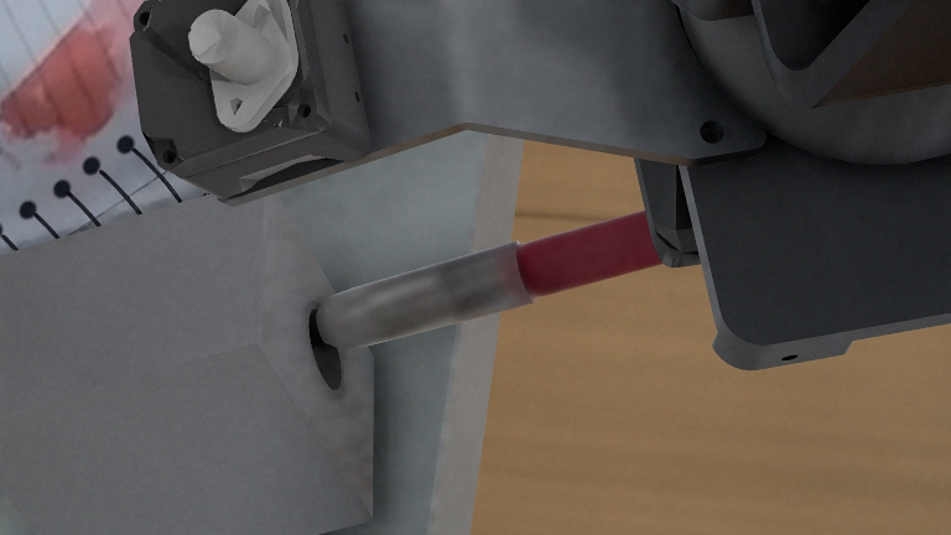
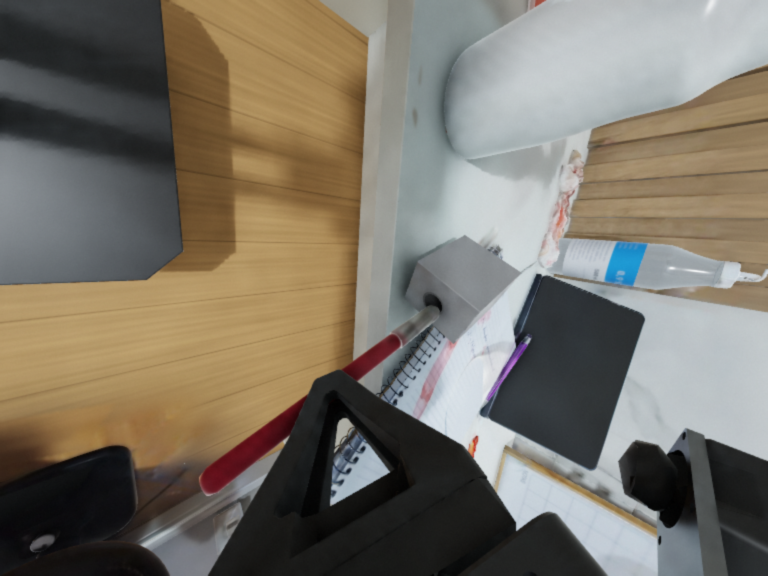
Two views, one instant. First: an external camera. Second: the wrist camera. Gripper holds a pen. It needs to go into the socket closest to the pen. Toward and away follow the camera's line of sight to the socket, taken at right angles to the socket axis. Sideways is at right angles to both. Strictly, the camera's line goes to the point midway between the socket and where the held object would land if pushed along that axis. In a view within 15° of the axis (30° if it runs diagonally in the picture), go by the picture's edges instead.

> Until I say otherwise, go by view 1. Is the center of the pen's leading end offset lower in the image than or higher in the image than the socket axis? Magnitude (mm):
4.1 mm higher
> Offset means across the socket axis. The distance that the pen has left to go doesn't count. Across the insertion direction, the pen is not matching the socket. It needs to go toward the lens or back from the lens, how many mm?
Back from the lens, 2.2 mm.
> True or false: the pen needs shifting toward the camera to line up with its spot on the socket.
False
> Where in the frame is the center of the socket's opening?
(325, 349)
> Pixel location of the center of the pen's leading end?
(319, 328)
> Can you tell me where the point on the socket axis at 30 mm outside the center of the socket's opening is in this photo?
(475, 308)
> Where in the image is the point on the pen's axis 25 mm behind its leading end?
(445, 293)
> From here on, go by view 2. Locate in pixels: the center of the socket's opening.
(433, 303)
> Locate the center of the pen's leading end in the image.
(436, 309)
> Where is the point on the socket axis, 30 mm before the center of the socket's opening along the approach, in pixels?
(404, 324)
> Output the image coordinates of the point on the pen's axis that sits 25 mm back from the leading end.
(413, 327)
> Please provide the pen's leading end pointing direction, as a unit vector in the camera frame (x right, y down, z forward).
[0.74, -0.42, 0.53]
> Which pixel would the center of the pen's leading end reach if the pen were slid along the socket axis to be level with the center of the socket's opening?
(437, 308)
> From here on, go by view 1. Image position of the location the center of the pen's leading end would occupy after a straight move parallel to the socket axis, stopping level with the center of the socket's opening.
(316, 329)
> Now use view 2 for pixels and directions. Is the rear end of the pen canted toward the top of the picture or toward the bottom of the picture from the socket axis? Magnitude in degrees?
0 degrees
